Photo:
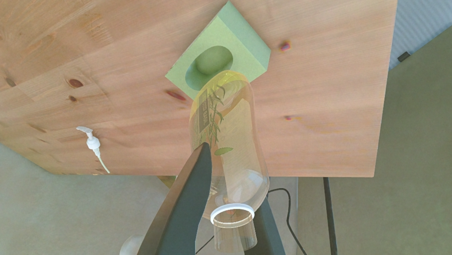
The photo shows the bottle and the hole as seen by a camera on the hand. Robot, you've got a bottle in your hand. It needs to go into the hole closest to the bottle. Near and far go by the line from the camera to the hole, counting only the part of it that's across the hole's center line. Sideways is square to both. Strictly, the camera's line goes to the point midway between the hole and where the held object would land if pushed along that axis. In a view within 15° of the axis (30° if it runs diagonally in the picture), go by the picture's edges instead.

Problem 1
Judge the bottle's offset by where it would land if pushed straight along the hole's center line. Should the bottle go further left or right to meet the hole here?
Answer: left
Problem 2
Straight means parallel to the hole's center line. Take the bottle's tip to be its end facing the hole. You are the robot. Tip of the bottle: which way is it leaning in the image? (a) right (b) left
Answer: b
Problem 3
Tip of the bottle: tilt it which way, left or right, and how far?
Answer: 14° to the right
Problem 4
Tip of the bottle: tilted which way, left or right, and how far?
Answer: 14° to the left
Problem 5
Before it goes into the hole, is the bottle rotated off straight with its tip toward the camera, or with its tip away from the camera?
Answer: It's rotated with its tip away from the camera.
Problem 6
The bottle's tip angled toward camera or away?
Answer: away
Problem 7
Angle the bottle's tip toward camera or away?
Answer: toward
